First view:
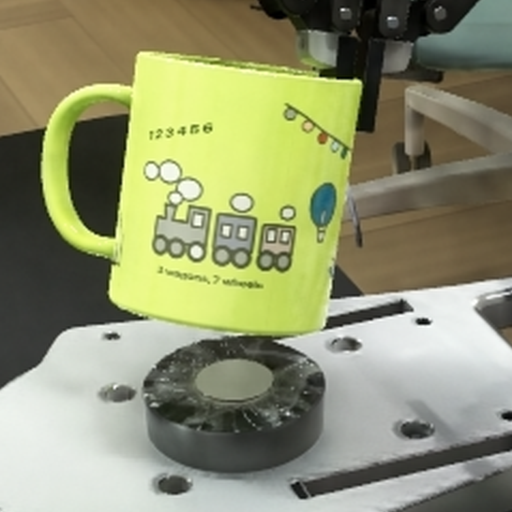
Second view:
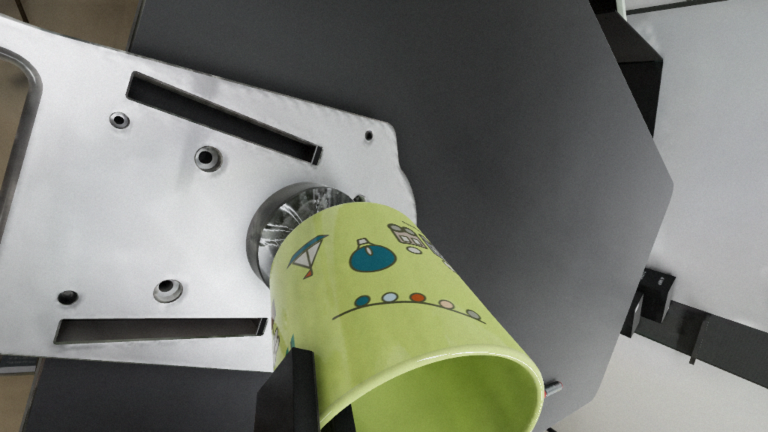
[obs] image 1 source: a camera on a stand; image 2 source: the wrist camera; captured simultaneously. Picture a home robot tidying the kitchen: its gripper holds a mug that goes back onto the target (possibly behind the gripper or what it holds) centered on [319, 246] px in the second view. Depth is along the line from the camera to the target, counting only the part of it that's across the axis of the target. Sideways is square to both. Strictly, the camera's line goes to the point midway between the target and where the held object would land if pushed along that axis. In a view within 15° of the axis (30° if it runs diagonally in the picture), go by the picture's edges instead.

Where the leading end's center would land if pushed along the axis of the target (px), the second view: (323, 253)
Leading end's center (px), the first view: (215, 313)
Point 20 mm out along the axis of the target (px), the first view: (231, 337)
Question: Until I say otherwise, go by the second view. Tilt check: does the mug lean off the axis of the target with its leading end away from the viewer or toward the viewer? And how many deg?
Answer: Away, 11°
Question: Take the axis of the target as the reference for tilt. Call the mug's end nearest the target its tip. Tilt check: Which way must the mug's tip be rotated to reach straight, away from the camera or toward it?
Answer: The tip must be rotated 11° toward the camera.
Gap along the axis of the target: 29.6 mm
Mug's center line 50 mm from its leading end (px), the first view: (233, 185)
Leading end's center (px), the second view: (352, 272)
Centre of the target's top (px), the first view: (233, 381)
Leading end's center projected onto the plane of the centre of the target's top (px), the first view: (218, 379)
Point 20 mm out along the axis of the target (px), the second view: (338, 258)
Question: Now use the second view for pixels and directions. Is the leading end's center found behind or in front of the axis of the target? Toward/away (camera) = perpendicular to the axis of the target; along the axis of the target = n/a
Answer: Behind
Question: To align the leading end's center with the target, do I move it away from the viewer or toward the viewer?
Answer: Toward
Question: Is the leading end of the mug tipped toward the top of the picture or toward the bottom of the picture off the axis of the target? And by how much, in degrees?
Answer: Up, 20°
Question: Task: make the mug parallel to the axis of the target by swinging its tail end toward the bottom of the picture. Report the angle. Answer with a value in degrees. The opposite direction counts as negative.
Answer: -20
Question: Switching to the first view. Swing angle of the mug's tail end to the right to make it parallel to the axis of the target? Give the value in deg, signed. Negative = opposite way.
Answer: -10
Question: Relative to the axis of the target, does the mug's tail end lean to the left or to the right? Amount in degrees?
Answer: Right, 10°
